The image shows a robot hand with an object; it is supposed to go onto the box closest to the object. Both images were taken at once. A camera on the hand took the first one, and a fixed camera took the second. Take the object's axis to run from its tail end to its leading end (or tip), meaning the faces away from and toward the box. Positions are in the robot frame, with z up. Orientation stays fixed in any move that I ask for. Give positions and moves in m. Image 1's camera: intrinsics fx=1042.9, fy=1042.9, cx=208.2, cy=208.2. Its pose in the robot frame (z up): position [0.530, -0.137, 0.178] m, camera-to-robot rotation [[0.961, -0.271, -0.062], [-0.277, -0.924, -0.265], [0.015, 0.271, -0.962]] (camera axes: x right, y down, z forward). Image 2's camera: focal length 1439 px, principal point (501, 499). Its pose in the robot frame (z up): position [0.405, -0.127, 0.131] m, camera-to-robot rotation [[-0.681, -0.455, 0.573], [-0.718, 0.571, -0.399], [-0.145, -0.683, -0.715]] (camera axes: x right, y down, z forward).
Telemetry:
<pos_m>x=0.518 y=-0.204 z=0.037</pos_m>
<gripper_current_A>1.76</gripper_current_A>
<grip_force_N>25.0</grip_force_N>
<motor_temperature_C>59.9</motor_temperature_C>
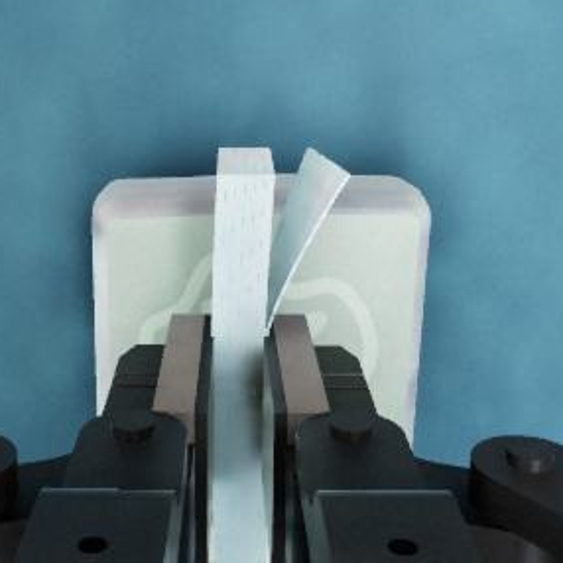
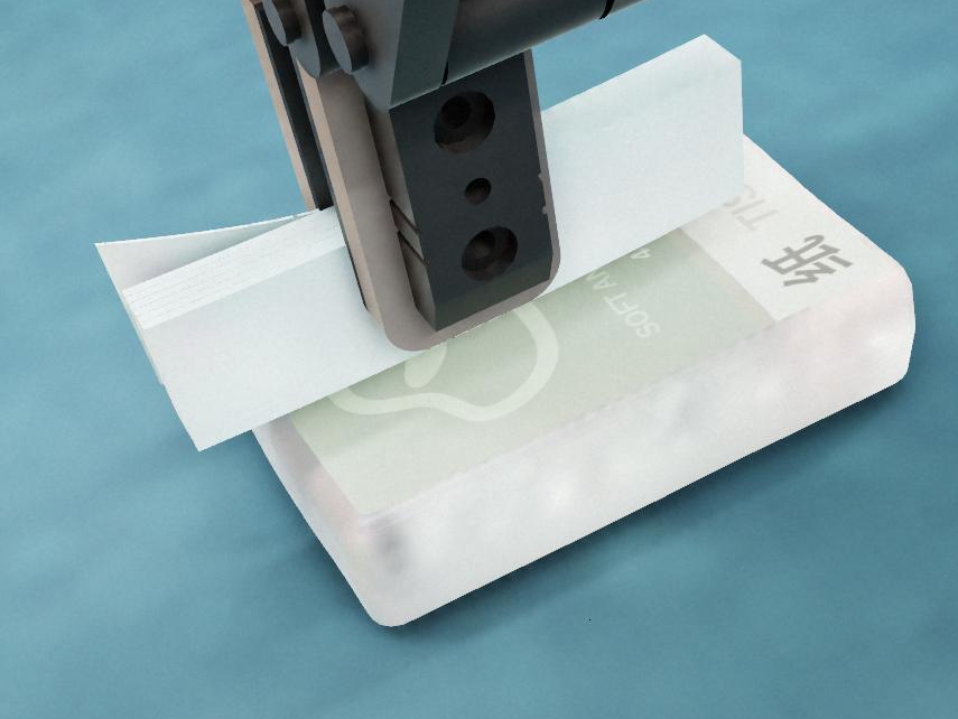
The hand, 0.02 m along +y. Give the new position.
x=0.518 y=-0.184 z=0.037
